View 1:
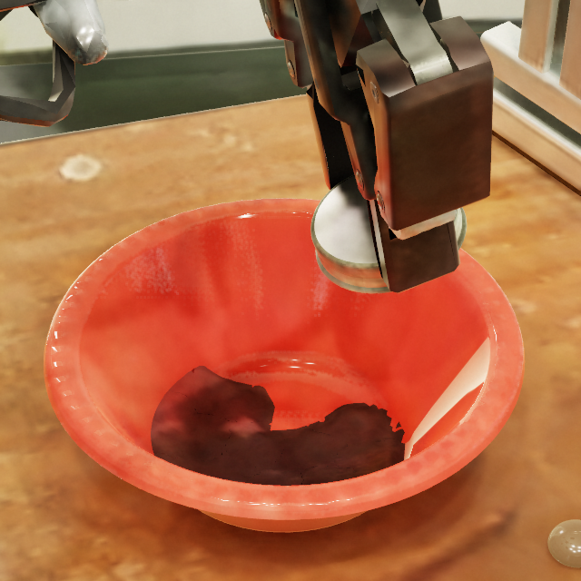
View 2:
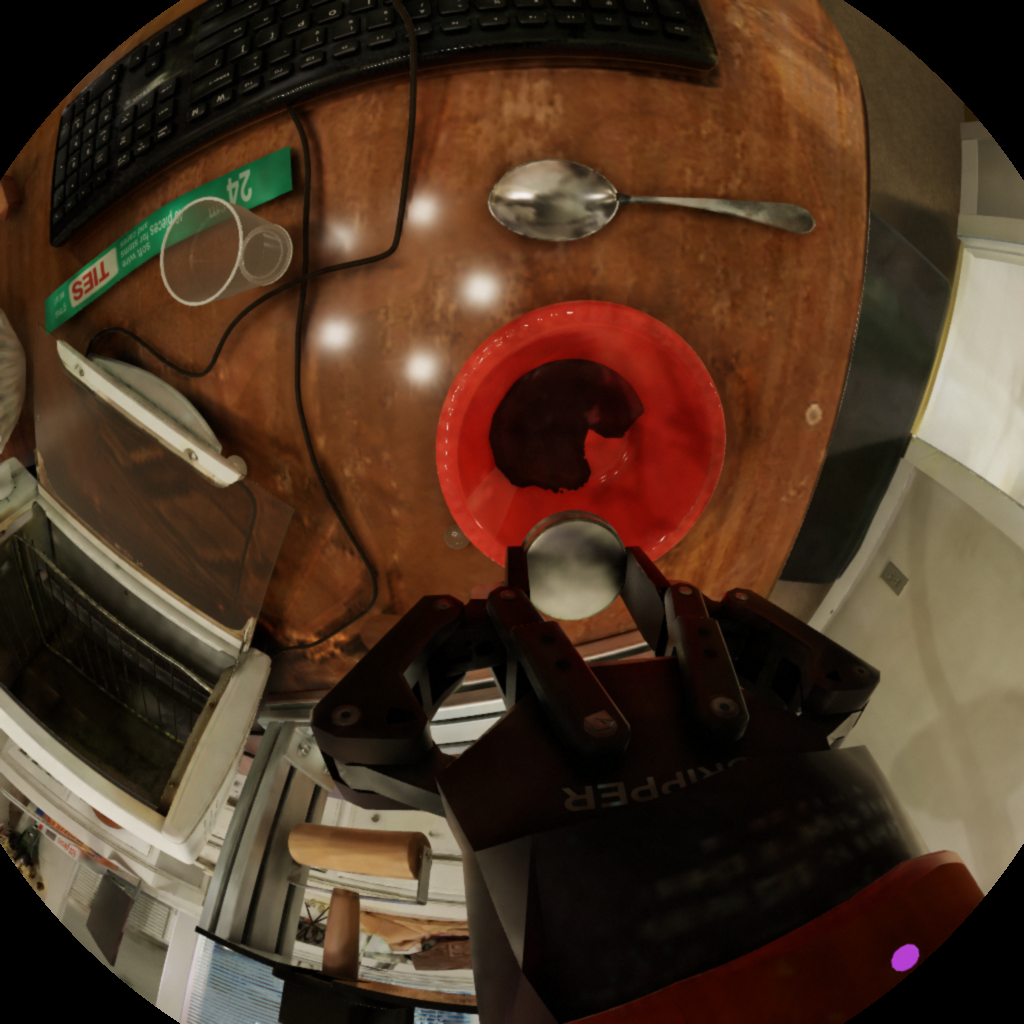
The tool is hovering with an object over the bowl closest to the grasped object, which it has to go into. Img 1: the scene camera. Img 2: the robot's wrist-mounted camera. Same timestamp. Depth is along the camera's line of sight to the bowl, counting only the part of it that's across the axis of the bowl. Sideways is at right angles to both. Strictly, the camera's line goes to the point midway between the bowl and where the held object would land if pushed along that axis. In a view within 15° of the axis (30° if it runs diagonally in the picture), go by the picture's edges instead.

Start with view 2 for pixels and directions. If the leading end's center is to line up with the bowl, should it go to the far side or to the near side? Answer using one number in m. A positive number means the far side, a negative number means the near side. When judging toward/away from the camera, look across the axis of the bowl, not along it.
-0.0218
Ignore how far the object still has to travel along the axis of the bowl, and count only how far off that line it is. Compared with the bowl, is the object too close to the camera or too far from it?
Too far
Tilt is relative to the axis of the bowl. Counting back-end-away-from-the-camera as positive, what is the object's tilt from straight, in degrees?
-16 degrees
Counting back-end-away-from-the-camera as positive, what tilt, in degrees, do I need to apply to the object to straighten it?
16 degrees
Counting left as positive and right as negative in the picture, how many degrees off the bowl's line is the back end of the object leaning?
-7°
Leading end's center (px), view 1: (391, 238)
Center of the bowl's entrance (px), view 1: (283, 335)
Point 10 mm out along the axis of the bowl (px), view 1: (283, 310)
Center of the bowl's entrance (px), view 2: (591, 462)
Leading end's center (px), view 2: (571, 563)
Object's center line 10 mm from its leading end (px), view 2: (575, 571)
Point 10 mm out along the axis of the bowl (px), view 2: (595, 470)
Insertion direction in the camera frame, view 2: [-0.01, -0.49, 0.87]
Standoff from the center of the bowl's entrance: 0.0406 m
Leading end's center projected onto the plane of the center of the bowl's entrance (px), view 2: (560, 514)
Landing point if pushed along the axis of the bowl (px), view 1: (384, 342)
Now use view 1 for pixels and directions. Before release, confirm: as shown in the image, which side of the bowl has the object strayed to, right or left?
Right
